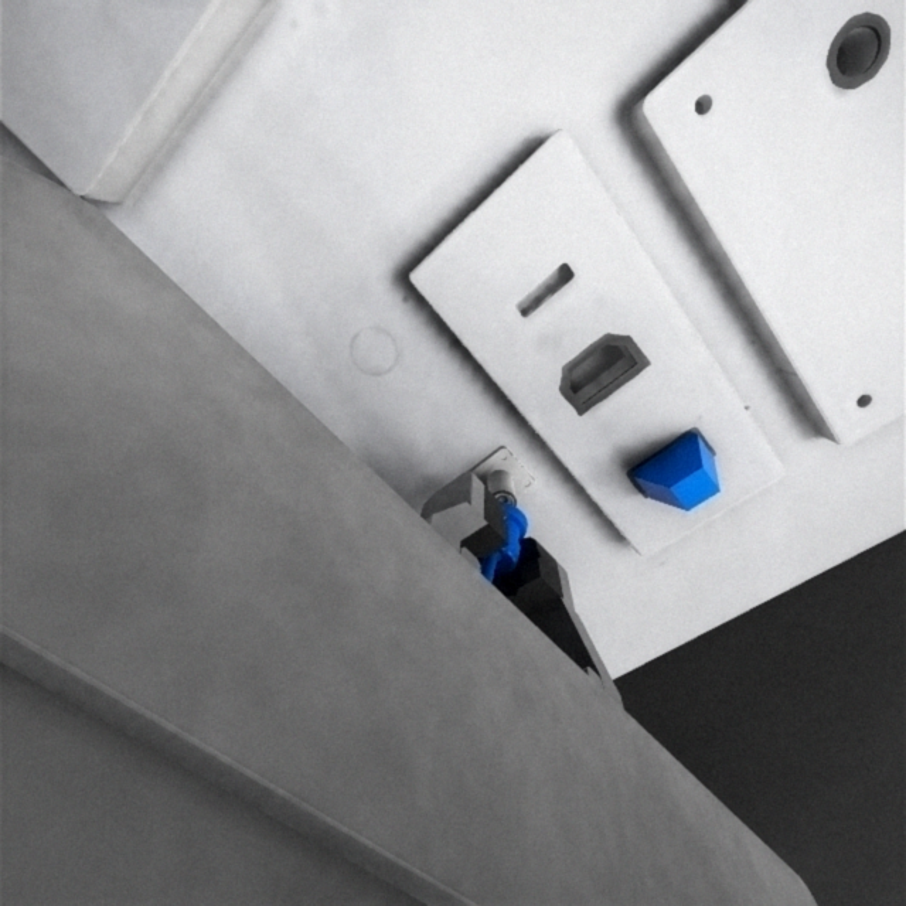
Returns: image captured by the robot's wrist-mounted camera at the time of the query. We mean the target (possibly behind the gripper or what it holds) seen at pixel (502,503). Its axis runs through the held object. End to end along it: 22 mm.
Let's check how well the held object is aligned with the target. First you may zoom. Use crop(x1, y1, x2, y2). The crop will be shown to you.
crop(420, 460, 570, 610)
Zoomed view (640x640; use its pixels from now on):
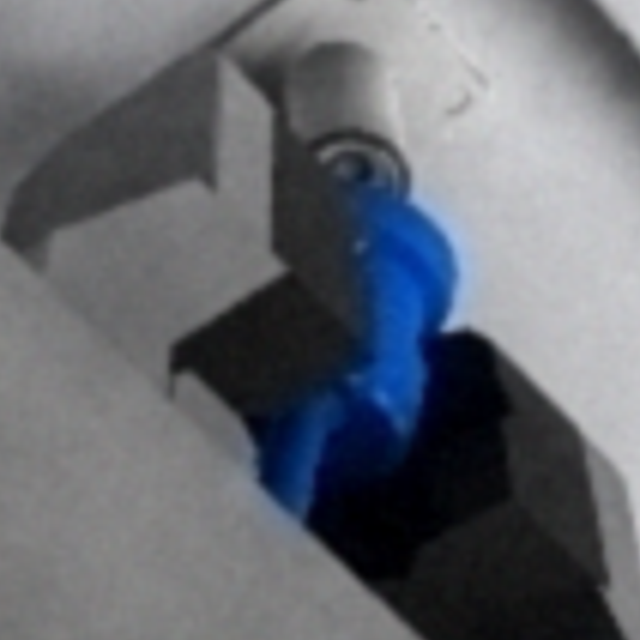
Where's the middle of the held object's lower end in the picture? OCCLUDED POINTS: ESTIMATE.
(351, 252)
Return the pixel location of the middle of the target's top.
(350, 185)
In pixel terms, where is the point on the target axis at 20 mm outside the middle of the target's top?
(369, 349)
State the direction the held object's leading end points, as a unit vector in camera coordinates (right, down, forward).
[0.30, -0.61, 0.74]
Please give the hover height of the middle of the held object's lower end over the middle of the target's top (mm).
6.3
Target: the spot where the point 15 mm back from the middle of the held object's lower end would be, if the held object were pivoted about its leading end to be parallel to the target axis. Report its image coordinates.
(365, 383)
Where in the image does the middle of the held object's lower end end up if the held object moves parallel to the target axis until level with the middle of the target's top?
(346, 204)
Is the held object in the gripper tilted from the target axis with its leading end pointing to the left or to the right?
right
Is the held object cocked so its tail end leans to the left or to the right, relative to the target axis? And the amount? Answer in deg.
17° left
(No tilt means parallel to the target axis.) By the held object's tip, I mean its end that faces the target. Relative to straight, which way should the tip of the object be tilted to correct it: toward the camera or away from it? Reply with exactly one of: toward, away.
away
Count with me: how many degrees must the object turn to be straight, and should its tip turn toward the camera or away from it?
14 degrees, away from the camera.
